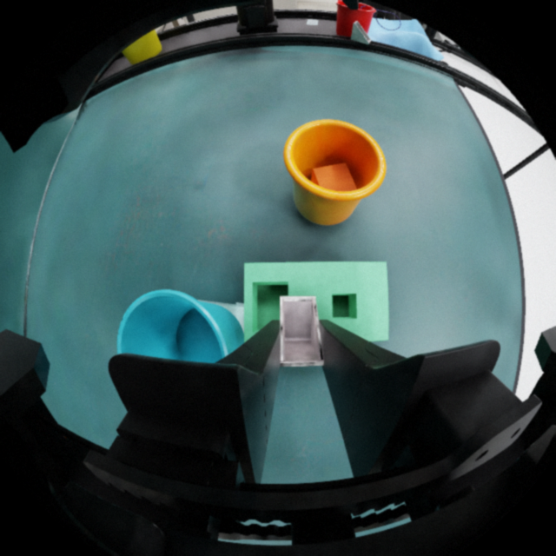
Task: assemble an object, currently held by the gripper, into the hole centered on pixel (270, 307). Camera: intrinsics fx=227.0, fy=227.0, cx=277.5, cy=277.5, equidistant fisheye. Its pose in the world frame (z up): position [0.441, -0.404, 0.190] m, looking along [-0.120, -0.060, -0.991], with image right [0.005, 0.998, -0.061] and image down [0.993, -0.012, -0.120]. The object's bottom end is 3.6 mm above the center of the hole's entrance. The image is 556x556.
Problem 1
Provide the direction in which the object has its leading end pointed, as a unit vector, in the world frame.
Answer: [-0.16, -0.05, -0.99]
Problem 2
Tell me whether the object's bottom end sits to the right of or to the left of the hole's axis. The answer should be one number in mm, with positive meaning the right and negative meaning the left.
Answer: 14.8
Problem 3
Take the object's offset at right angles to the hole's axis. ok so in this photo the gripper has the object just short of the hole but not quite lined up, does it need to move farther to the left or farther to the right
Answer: farther to the left
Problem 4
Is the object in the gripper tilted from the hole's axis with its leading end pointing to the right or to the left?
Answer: left
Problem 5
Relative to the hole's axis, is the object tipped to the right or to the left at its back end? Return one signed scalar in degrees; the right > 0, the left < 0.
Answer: 3
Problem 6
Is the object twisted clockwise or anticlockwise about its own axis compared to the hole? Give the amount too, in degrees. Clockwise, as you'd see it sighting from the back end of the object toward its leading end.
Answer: 0 degrees
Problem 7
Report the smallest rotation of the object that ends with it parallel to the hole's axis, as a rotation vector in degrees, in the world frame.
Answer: [3, -9, 0]
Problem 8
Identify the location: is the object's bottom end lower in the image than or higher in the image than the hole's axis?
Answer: lower
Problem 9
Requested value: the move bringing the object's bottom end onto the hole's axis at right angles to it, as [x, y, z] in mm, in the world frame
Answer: [-7.0, -14.8, 0.0]
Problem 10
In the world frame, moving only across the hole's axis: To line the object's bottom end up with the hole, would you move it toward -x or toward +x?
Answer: -x
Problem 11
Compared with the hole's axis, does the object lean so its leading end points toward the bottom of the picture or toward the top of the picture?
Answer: up
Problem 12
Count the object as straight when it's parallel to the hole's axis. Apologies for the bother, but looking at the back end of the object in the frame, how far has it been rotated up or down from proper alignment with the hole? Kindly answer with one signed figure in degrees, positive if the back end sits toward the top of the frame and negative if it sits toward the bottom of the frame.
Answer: -9°
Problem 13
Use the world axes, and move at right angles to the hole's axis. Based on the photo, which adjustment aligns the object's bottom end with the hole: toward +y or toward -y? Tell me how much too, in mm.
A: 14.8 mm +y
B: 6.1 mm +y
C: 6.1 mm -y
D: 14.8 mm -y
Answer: D
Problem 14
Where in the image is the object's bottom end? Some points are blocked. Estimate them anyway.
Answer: x=297, y=320
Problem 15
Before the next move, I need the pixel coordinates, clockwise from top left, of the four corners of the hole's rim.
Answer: x=252, y=282, x=288, y=281, x=288, y=333, x=252, y=332
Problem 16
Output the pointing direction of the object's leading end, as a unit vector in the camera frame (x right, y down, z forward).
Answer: [0.01, -0.04, 1.00]
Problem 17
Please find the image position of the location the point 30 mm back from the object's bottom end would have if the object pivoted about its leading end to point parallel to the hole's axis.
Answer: x=299, y=325
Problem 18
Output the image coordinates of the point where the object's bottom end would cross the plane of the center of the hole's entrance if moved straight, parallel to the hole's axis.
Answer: x=297, y=320
